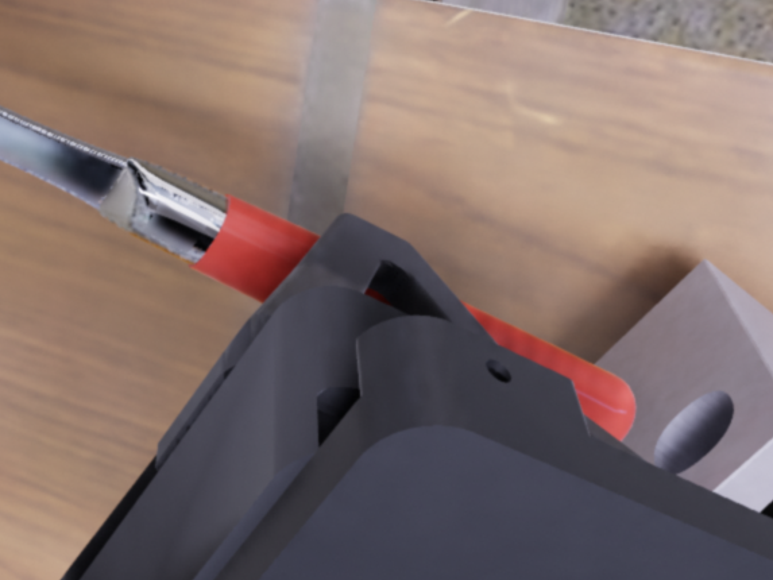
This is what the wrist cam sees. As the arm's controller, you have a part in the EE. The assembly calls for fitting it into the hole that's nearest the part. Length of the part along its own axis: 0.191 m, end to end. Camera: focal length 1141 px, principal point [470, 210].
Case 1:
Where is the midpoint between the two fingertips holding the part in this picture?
[346, 269]
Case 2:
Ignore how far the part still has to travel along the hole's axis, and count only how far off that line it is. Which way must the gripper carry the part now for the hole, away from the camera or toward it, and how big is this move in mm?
Toward the camera, 2.8 mm.
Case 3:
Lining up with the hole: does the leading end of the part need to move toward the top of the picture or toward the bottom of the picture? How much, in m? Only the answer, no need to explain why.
0.0075 m up
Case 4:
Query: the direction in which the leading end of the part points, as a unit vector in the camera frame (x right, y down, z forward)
[0.79, 0.44, 0.42]
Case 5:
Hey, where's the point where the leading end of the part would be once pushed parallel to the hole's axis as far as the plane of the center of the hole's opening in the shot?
[663, 459]
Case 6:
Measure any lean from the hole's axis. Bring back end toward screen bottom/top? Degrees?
Toward screen top, 8°
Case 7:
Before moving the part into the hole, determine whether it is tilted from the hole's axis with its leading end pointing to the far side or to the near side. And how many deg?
4 degrees to the far side
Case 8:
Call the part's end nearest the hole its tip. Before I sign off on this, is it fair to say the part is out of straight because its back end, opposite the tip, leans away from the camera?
No
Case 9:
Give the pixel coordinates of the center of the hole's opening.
[692, 432]
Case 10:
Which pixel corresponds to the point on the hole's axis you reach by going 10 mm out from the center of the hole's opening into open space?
[656, 406]
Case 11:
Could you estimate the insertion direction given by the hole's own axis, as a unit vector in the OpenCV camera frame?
[0.74, 0.56, 0.36]
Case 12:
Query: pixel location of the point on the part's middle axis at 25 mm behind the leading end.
[516, 378]
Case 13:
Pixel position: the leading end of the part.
[619, 428]
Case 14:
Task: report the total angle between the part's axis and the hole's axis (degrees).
9
